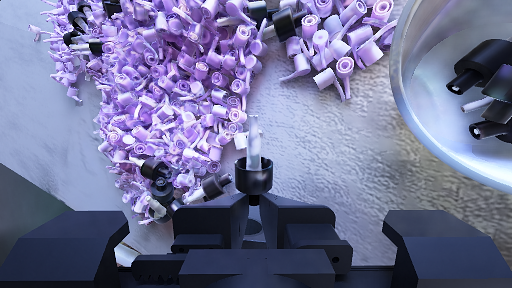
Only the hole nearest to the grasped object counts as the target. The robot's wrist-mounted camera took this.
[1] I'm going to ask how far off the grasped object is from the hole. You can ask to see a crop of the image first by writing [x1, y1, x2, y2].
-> [150, 38, 400, 288]
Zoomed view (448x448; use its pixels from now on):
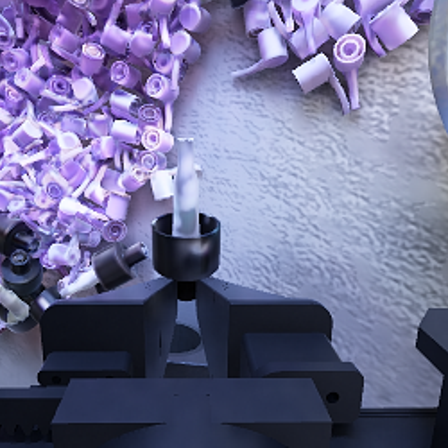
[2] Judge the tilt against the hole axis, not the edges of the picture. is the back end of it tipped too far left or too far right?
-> left
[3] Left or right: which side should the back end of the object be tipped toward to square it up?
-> Right
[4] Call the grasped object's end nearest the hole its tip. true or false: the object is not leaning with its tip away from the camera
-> false
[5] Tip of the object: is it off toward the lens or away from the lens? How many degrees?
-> Away from the lens, 14°
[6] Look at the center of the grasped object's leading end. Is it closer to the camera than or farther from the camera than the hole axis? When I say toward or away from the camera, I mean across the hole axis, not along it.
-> Closer
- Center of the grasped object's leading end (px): (186, 292)
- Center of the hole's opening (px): (171, 336)
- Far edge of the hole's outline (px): (173, 322)
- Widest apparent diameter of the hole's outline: 60 px
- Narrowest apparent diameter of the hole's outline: 30 px
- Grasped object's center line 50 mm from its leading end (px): (186, 191)
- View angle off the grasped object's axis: 56°
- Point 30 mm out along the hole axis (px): (177, 280)
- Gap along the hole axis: 30.0 mm
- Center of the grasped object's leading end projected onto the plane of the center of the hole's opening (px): (179, 354)
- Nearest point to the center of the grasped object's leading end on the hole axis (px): (177, 280)
